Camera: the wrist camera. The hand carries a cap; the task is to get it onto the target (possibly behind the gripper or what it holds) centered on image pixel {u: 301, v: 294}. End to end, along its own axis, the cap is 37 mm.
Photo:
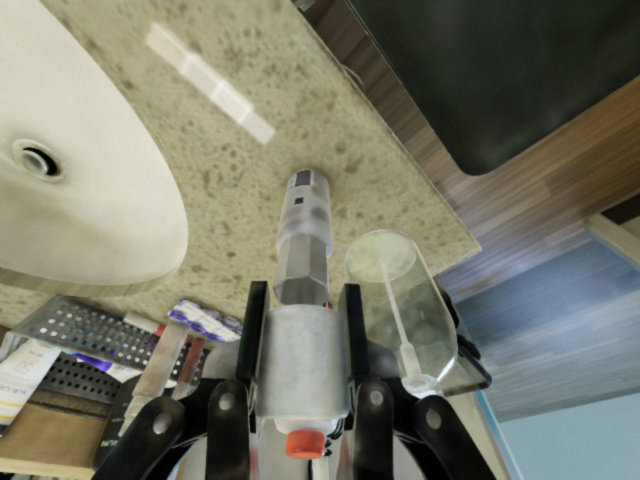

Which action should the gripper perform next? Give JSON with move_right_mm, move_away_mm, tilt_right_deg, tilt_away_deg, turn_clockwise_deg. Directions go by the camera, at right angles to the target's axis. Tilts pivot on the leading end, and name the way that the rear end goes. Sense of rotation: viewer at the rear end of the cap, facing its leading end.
{"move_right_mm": -1.8, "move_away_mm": 6.4, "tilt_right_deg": -1, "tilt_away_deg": -13, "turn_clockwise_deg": 0}
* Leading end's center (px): (304, 318)
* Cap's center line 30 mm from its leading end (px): (301, 396)
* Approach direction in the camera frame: [0.00, -0.64, 0.77]
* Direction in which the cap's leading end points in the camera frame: [0.00, -0.79, 0.61]
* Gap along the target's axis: 18 mm
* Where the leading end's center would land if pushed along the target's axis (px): (305, 286)
